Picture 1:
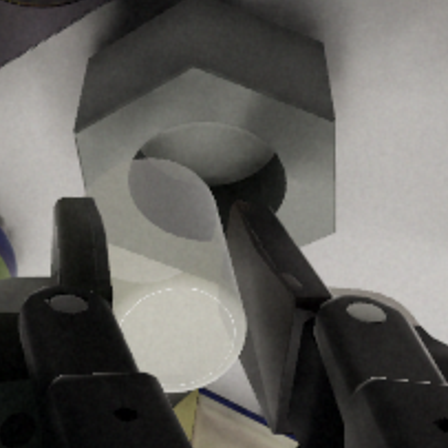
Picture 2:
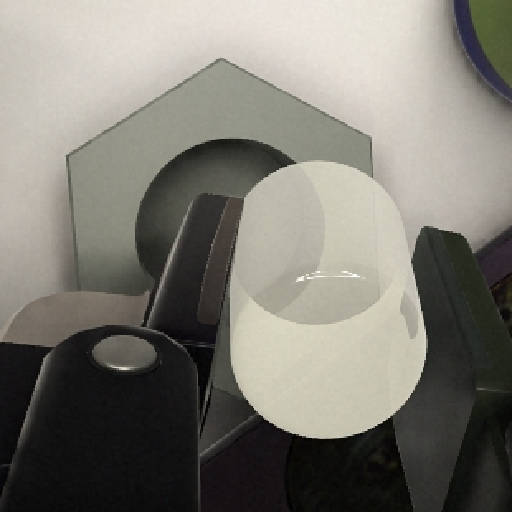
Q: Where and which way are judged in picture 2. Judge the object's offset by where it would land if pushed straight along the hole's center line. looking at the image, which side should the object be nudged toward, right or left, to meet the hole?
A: left
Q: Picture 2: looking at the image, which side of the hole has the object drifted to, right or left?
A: right
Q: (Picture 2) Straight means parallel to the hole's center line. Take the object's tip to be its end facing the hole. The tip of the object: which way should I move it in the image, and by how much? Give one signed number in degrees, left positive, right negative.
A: 12.0°
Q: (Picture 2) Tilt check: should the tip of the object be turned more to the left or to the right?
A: left
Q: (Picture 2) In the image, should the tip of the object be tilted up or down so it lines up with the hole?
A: down
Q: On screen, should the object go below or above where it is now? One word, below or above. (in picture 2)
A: above
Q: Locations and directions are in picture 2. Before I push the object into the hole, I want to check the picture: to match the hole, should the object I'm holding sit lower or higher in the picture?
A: higher
